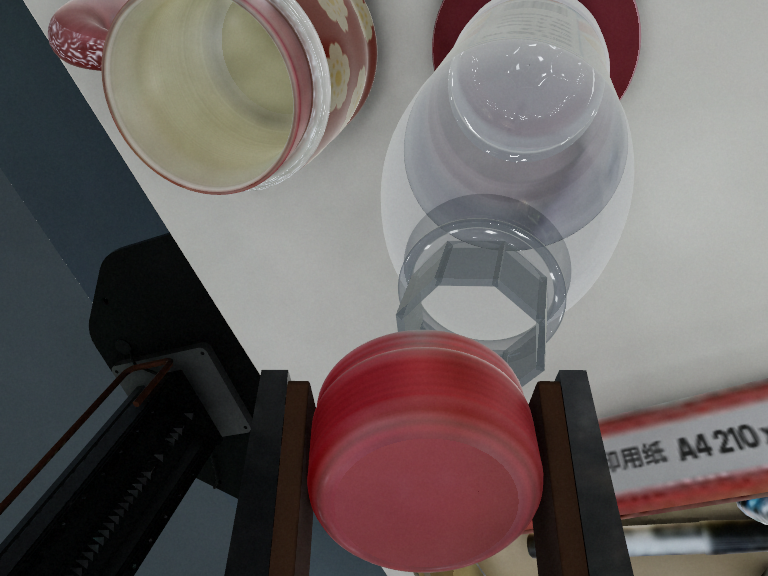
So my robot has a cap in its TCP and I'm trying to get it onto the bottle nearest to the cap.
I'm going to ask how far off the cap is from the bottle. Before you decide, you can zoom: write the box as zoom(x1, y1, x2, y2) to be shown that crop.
zoom(330, 216, 690, 576)
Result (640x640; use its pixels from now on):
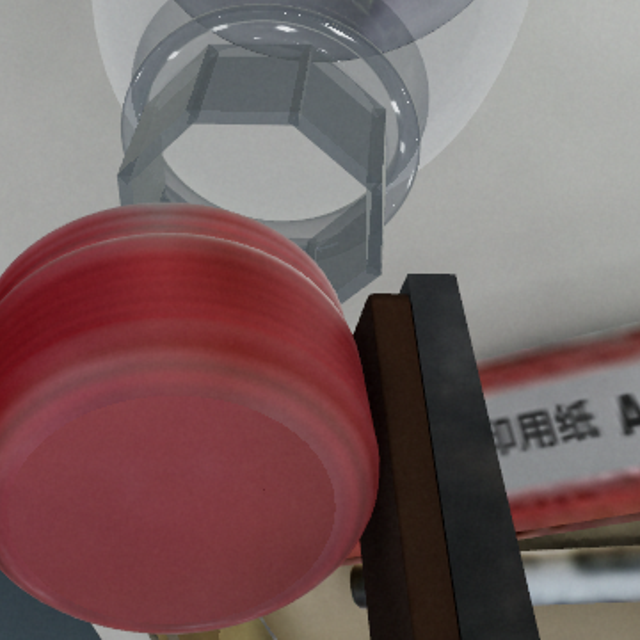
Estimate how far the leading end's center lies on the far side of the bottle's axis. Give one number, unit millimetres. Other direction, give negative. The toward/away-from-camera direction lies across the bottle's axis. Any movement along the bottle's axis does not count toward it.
2.8
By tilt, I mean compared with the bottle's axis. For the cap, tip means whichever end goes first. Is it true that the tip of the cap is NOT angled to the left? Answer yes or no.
no
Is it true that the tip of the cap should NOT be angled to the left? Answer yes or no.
yes
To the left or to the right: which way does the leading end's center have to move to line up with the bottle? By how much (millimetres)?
4.9 mm right
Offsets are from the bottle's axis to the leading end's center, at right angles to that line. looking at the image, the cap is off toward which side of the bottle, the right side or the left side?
the left side
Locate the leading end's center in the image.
(160, 351)
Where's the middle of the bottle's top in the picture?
(247, 225)
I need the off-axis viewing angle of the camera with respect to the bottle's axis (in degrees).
35
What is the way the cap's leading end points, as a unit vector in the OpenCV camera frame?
[0.01, -0.51, 0.86]
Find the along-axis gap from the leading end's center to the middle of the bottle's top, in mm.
17.6
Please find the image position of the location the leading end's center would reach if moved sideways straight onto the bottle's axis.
(222, 342)
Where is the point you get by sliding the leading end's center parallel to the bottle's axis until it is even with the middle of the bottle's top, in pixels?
(193, 235)
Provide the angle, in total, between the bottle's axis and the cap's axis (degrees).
13
